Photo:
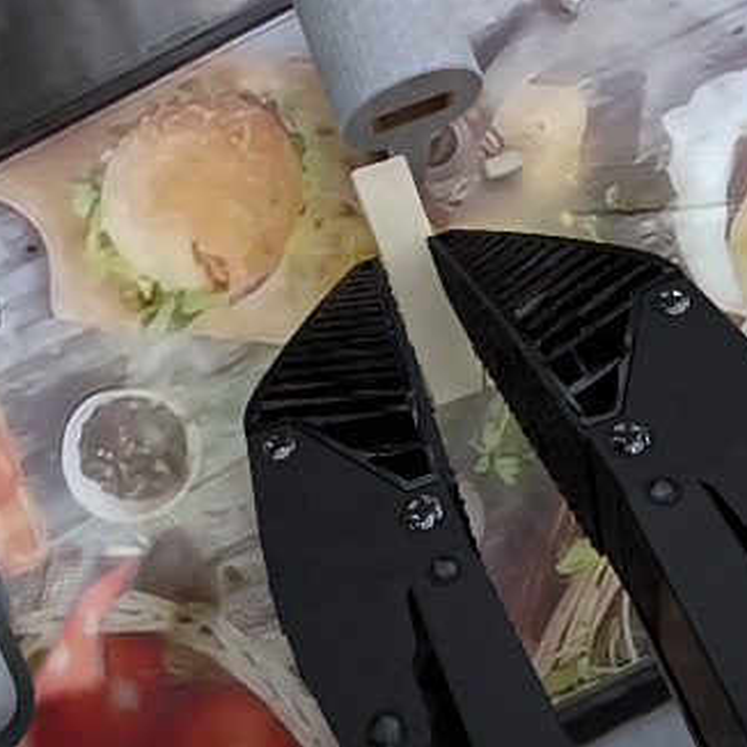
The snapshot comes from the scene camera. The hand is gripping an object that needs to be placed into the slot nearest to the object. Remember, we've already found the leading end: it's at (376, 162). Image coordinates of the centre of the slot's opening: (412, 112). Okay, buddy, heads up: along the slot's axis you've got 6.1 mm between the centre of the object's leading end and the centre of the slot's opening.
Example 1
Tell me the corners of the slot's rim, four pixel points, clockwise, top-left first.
(377, 118), (448, 91), (446, 107), (379, 132)
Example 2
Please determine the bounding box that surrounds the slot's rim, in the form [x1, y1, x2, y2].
[377, 91, 448, 132]
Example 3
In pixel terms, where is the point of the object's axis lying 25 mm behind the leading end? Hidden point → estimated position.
(417, 279)
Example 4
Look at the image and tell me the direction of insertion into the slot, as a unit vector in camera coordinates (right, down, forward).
[-0.34, -0.93, 0.12]
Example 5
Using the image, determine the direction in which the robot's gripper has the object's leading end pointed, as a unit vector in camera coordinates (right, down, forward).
[-0.34, -0.92, -0.18]
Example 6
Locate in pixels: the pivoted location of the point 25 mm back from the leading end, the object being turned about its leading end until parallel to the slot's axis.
(418, 277)
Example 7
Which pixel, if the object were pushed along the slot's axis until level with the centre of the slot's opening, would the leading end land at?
(365, 135)
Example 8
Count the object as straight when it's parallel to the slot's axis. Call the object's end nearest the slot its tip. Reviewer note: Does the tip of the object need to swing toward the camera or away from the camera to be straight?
The tip needs to swing 17° away from the camera.
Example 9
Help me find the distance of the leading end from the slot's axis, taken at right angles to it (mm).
10.5 mm
